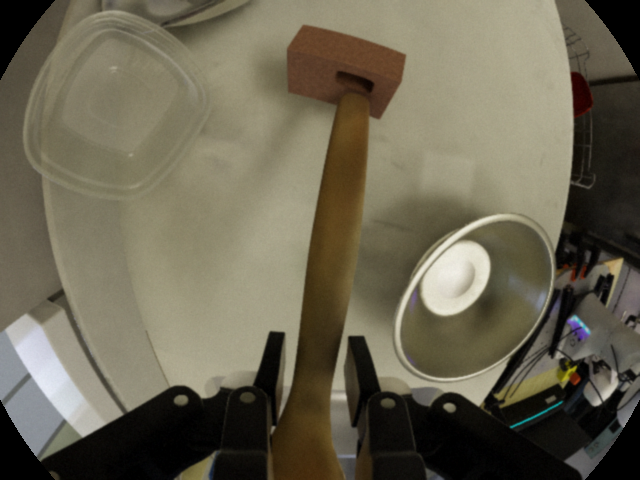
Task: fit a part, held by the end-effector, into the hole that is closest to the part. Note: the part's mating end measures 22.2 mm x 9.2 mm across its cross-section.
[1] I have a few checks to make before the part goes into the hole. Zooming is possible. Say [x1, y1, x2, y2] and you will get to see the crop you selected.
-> [260, 70, 410, 220]
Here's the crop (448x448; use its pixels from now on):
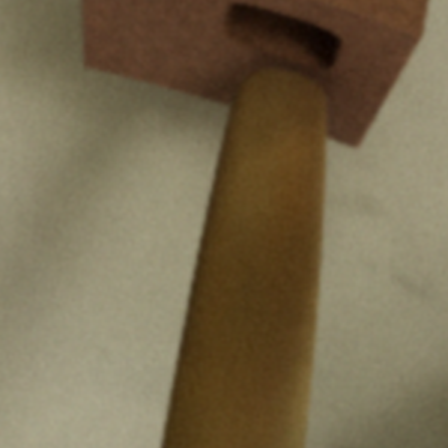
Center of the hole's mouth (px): [280, 35]
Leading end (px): [282, 83]
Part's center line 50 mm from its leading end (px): [261, 247]
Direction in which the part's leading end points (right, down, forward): [0.16, -0.95, 0.27]
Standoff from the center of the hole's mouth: 4 mm
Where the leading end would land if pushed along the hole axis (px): [285, 73]
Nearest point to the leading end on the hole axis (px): [276, 45]
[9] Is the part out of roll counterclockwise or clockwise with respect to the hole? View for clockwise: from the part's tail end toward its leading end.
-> Counterclockwise
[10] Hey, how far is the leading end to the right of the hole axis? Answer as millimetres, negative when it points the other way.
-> +4
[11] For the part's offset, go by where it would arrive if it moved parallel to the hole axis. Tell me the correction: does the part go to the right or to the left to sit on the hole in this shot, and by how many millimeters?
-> To the left, 4 millimeters
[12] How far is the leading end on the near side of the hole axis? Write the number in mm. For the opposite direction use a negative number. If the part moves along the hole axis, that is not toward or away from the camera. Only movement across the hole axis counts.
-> -12
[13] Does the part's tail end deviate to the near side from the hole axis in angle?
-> Yes
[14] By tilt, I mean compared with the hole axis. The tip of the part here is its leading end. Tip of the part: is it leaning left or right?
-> Left.
